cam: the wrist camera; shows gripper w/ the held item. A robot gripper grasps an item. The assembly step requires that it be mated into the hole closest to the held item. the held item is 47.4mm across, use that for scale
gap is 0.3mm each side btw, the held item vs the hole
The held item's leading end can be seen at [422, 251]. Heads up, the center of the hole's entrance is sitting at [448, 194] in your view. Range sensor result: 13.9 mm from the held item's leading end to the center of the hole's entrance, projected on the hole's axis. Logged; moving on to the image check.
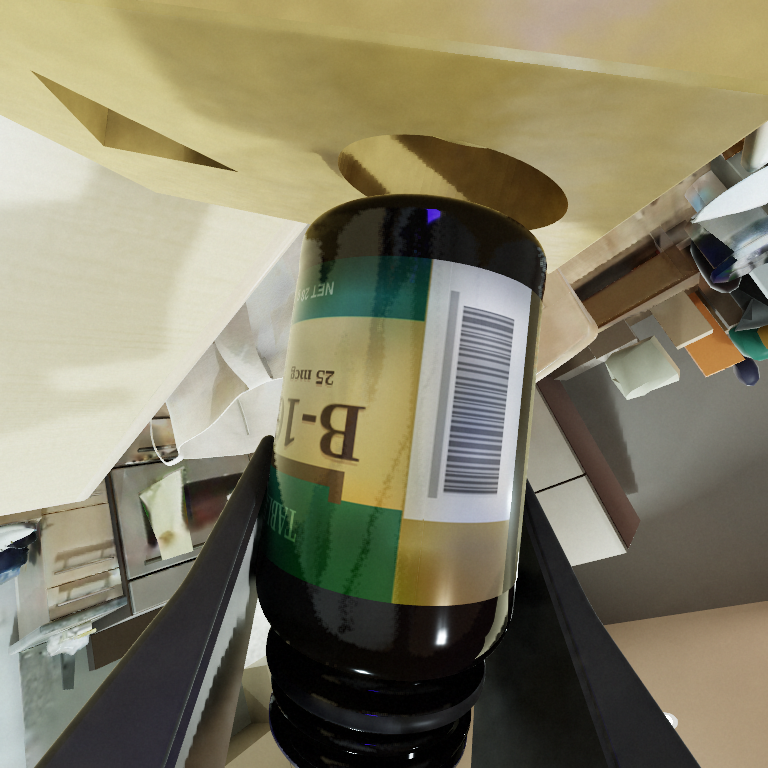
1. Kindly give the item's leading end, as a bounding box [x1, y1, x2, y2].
[309, 186, 543, 289]
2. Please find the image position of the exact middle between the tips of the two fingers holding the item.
[397, 467]
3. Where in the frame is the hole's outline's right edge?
[559, 219]
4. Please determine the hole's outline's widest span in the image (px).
234 px
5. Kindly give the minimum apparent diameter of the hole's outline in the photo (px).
86 px
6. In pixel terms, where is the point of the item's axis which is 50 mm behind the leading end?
[392, 501]
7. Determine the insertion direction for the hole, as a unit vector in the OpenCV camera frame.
[0.23, -0.96, -0.15]
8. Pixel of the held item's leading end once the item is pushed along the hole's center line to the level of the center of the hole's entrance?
[439, 180]
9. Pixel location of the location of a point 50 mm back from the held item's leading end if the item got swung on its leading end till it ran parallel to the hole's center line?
[367, 480]
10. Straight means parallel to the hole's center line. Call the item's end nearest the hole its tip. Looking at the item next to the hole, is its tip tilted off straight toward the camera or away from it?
Its tip is tilted off away from the camera.
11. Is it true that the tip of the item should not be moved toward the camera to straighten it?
No
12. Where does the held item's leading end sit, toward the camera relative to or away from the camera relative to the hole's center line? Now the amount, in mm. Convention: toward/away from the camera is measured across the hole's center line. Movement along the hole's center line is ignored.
Toward, 6.5 mm
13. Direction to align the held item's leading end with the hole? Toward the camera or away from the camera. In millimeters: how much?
Away, 6.5 mm
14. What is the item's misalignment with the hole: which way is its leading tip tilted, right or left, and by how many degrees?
Left, 7 degrees
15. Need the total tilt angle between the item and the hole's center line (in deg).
14 degrees
